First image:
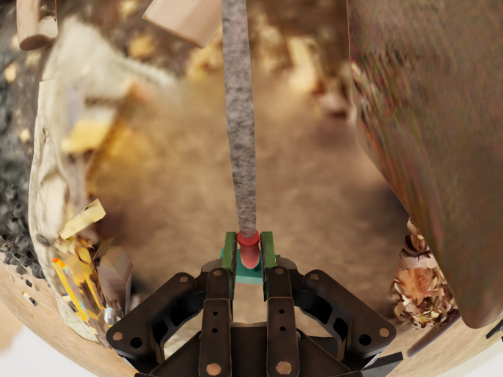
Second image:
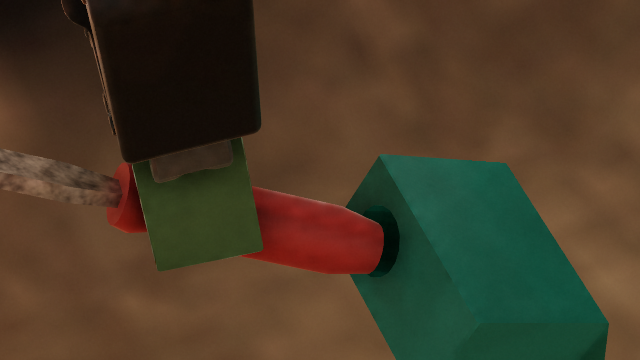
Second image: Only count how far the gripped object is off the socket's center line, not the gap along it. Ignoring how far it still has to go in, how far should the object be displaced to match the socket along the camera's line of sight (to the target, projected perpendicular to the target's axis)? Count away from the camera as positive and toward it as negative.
+3.6 mm
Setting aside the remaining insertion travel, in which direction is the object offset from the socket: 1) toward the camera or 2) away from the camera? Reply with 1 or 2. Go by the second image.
1
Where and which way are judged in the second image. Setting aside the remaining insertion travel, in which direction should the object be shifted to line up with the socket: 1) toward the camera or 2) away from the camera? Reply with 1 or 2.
2
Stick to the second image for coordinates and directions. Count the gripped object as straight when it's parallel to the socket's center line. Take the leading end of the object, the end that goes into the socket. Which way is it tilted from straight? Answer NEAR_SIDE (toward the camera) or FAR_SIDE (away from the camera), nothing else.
NEAR_SIDE
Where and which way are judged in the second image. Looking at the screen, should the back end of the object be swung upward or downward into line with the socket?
downward
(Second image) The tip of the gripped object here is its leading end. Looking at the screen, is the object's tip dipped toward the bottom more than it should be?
Yes
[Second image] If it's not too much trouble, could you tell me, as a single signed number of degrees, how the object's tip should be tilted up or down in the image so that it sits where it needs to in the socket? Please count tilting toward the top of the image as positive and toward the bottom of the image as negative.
+9°
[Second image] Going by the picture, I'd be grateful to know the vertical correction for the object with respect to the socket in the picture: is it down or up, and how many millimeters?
Up, 1.6 mm
